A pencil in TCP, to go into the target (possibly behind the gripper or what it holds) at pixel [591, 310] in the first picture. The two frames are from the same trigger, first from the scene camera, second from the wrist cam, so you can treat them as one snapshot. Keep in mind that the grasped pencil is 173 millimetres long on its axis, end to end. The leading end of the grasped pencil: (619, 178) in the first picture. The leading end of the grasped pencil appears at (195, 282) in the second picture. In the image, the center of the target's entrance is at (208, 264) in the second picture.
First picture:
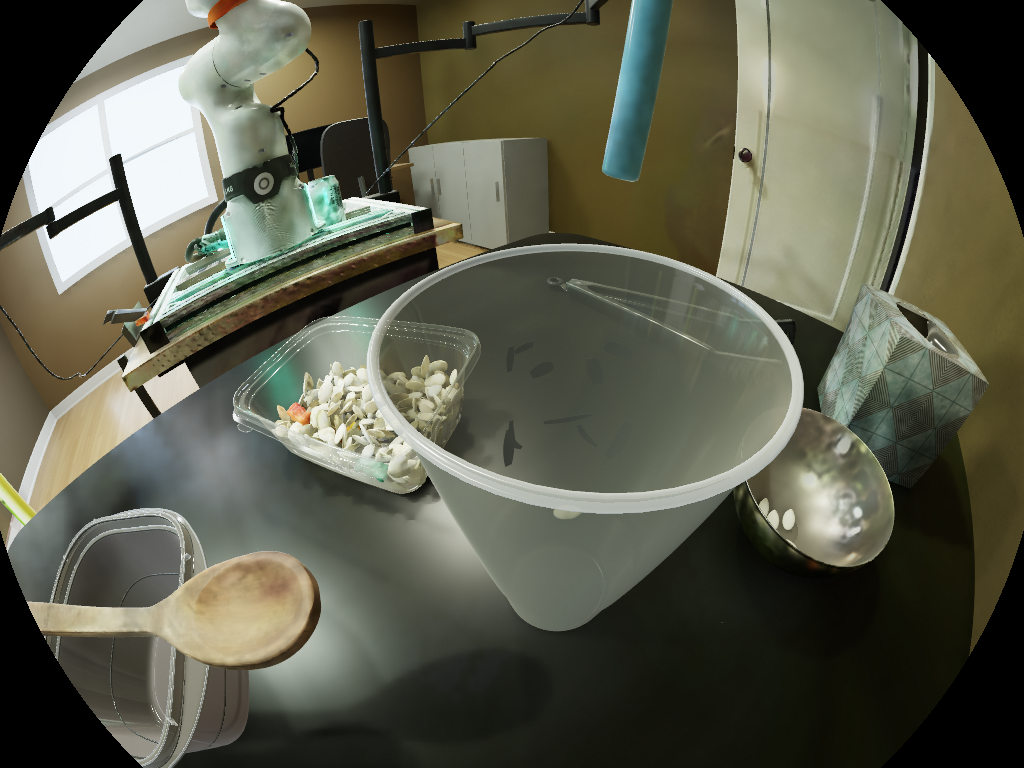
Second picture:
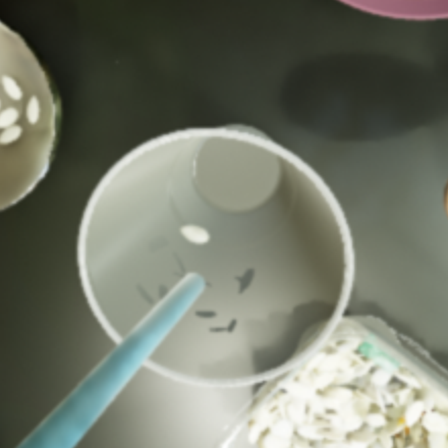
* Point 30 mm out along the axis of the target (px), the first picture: (598, 173)
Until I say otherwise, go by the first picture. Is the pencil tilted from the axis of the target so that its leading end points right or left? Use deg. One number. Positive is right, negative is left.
-10
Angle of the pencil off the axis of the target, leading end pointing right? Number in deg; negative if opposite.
-10
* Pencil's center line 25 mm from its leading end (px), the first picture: (644, 49)
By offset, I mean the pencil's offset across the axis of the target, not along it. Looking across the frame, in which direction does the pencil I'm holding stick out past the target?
To the right.
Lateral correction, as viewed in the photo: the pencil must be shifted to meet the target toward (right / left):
Left
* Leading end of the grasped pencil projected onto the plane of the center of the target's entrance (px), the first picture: (608, 321)
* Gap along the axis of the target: 29.9 mm
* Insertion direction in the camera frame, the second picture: [0.21, -0.22, 0.95]
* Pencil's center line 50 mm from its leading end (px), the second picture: (134, 349)
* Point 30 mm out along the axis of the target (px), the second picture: (198, 299)
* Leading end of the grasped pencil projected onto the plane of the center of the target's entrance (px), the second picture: (205, 250)
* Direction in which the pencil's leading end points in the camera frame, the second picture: [0.36, -0.15, 0.92]
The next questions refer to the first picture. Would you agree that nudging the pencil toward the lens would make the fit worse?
Yes
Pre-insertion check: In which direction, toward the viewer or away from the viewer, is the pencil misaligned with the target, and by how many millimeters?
Toward the viewer, 4.0 mm
